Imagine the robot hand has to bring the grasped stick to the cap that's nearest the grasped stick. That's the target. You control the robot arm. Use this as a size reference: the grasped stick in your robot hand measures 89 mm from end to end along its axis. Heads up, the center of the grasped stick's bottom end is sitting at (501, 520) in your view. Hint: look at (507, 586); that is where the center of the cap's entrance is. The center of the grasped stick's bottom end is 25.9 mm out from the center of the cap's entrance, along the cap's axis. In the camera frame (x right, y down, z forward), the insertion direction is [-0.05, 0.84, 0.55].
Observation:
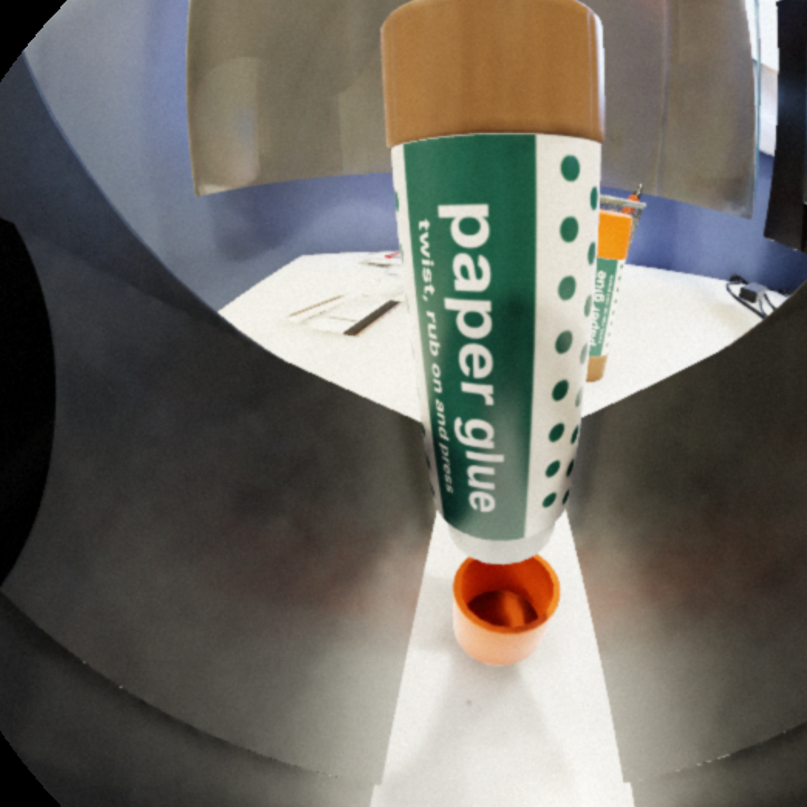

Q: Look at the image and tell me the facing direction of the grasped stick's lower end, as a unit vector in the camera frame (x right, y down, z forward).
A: [0.04, 0.83, 0.55]
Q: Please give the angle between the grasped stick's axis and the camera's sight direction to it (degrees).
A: 40
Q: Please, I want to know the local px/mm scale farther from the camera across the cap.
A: 3.1
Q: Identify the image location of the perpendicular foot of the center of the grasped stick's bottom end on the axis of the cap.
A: (518, 524)
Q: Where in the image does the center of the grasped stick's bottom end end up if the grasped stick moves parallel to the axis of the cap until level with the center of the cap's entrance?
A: (492, 582)
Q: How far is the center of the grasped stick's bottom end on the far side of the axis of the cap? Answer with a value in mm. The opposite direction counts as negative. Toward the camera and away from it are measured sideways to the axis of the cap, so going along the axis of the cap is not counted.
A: 0.6
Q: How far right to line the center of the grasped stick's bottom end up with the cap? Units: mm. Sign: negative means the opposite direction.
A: 4.0
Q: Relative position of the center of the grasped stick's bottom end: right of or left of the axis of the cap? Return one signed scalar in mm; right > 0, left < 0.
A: -4.0
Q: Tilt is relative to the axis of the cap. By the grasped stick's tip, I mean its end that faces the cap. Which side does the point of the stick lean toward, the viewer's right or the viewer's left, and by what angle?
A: The viewer's right, 5°
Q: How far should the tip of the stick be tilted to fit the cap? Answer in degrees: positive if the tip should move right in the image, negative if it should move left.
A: -5°
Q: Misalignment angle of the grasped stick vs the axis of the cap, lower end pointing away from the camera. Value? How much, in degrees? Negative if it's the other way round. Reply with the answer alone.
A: 1
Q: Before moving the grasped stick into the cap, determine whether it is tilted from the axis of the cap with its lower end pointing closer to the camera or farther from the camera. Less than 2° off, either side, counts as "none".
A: none
